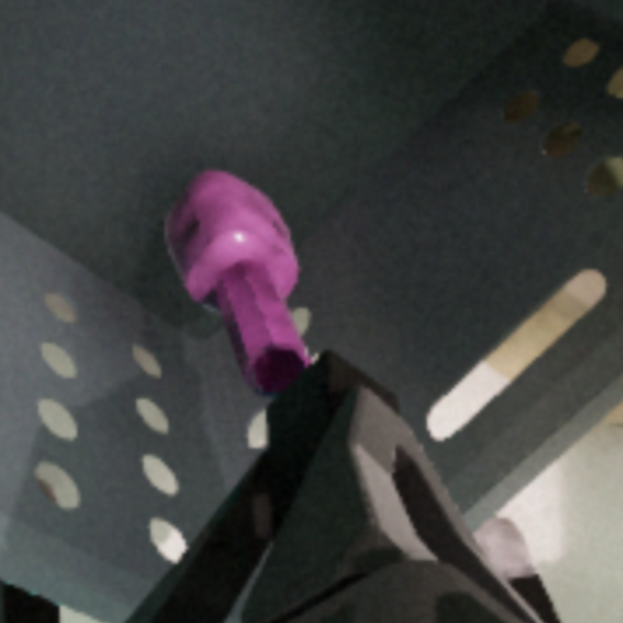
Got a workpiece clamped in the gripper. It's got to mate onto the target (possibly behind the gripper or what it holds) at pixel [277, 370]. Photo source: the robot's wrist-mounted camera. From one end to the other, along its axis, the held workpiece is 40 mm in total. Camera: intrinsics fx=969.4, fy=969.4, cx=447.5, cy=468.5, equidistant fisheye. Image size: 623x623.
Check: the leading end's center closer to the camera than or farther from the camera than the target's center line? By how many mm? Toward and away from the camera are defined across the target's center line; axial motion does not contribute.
2 mm closer

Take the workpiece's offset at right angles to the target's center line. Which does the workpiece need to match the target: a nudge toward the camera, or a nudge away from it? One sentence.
It needs a nudge away from the camera.

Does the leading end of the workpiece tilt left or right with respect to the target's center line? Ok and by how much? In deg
13 degrees right

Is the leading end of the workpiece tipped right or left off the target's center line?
Right
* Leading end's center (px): [332, 404]
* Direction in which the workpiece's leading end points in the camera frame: [-0.11, -0.66, 0.75]
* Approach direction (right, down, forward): [-0.35, -0.63, 0.69]
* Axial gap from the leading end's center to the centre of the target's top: 20 mm
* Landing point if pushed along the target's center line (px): [307, 349]
